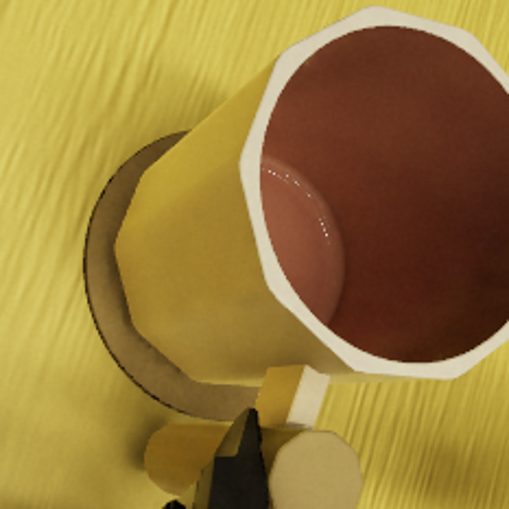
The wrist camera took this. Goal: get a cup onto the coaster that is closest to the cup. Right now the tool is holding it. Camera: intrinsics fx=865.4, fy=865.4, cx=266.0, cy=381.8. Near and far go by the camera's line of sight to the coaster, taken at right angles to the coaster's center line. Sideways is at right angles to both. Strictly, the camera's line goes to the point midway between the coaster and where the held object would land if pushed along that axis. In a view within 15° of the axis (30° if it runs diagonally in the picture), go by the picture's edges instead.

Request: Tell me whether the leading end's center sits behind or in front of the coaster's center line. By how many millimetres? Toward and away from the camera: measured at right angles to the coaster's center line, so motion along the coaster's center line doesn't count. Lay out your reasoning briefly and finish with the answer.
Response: Leading end at (238, 263), coaster at (228, 274)
Gap along the axis ≈ 15.3 mm
Pushed straight on, it lands at (217, 270)
Its miss has a component of 8.4 px toward the viewer
Scale that way ≈ 2.56 px/mm
Offset = 8.4 / 2.56 = 3.3 mm
So: In front, 3.3 mm
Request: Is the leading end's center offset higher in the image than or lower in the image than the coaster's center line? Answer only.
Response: Higher
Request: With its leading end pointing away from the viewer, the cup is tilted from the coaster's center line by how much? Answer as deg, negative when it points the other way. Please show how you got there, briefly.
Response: Leading end at (238, 263)
50 mm back along its center line: (306, 236)
If it were straight, that would be at (321, 234)
The difference has a component of 14.5 px toward the viewer
At about 3.0 px/mm, that's 14.5 / 3.0 = 4.8 mm
Its back end leans asin(4.8 / 50) = 6° that way, so its leading end points away from the viewer
So: 6
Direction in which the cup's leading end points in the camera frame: [-0.40, 0.02, 0.91]
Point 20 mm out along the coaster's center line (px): (255, 265)
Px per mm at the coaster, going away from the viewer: 2.5
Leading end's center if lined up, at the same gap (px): (249, 267)
